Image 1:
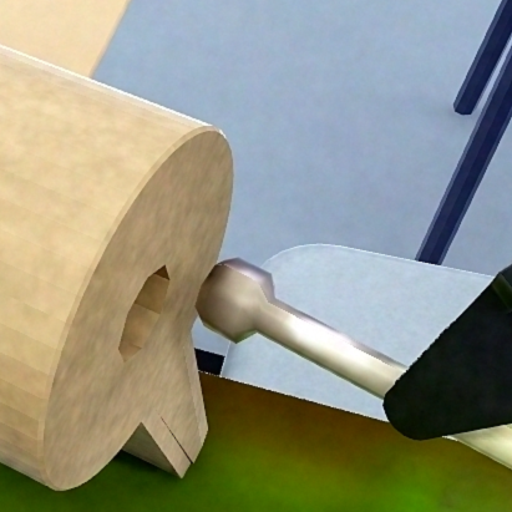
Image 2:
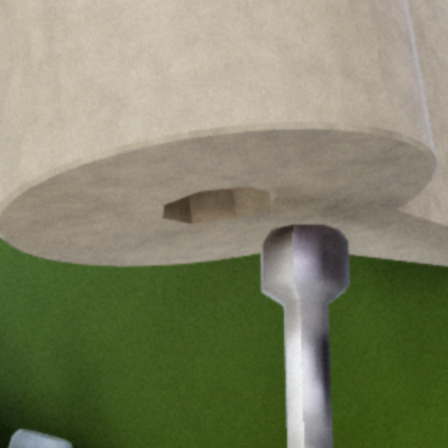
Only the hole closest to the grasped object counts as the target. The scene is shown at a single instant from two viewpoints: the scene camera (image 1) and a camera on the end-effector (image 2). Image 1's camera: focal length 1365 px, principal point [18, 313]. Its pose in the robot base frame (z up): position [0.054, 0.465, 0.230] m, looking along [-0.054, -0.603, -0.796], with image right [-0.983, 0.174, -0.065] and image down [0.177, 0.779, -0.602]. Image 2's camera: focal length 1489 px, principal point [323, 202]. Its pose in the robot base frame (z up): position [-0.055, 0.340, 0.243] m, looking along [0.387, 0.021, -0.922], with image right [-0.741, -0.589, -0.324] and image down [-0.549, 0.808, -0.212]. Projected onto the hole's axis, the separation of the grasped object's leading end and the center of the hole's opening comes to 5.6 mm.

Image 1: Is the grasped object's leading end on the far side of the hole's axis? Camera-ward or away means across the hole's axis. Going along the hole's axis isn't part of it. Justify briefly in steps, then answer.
Image 1: leading end at [212, 287], hole at [144, 313]
Image 2: leading end at [303, 233], hole at [218, 205]
Let g be the gap along the axis, d the offset away from image 1's camera, and s the offset downward in image 1
s ≈ -7.4 mm
In image 1 it looks 7.3 mm out along the axis: 0.96 g + 0.29 d + 0.01 s = 7.3
In image 2 it looks 9.9 mm across the axis (right is positive): 0.82 d - 0.57 s = 9.9
Solving: g = 5.6 mm, d = 6.9 mm
Answer: Yes
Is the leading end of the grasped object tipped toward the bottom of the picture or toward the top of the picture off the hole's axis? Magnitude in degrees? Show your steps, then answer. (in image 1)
Leading end at [212, 287]
30 mm back along its center line: [399, 385]
If it were straight, that would be at [409, 371]
The difference has a component of 16.9 px toward the bottom of the picture
At about 7.4 px/mm, that's 16.9 / 7.4 = 2.3 mm
Its rear end leans asin(2.3 / 30) = 4° that way, so its leading end points toward the top of the picture
Answer: 4° up
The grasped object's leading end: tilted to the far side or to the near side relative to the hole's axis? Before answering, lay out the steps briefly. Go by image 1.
If it were straight, the grasped object would be seen about 75° from end-on
It's seen about 70° from end-on
Its rear end leans 75 - 70 = 5° to the near side, so its leading end points to the far side
Answer: Far side
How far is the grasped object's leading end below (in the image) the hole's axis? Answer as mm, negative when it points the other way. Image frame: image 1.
-7.4
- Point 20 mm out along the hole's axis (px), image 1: [273, 371]
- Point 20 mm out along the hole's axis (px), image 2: [240, 361]
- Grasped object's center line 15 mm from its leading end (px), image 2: [307, 353]
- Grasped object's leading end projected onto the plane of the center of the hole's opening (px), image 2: [297, 190]
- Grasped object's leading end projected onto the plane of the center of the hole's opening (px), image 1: [178, 272]
